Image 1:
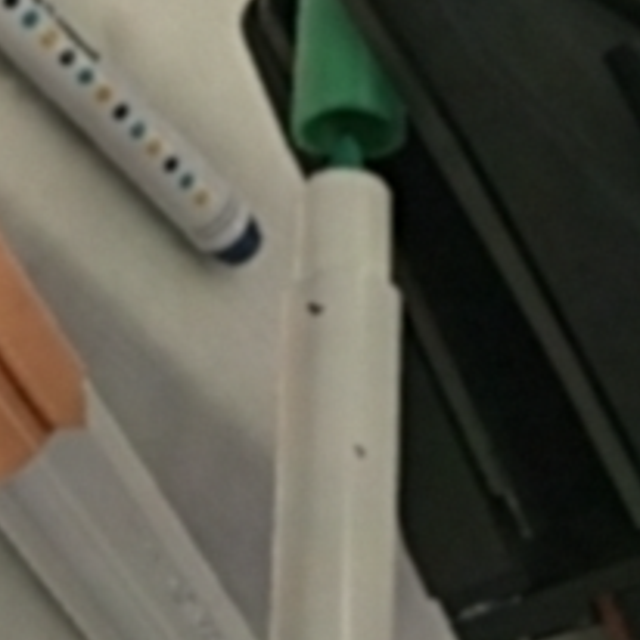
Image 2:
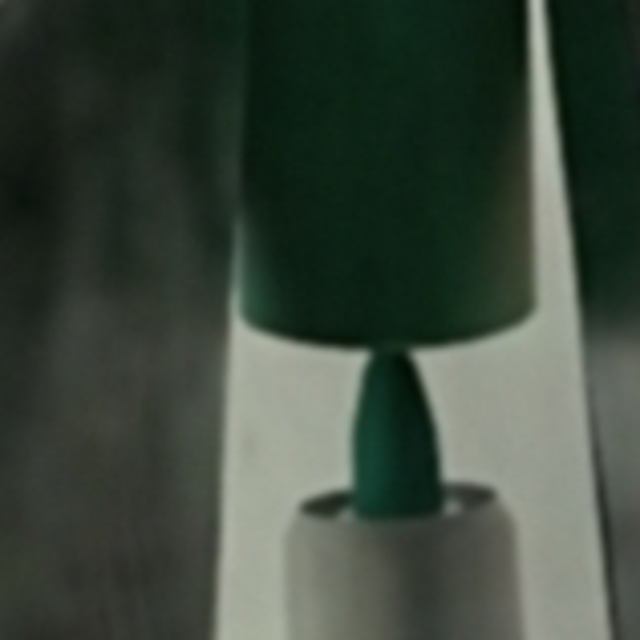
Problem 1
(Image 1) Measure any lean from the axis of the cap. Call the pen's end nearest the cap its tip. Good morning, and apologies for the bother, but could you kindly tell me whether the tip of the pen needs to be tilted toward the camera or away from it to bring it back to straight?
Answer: Away
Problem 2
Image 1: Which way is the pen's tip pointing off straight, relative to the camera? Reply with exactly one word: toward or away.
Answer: toward
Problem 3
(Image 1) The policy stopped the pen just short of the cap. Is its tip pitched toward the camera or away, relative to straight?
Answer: Its tip is pitched toward the camera.
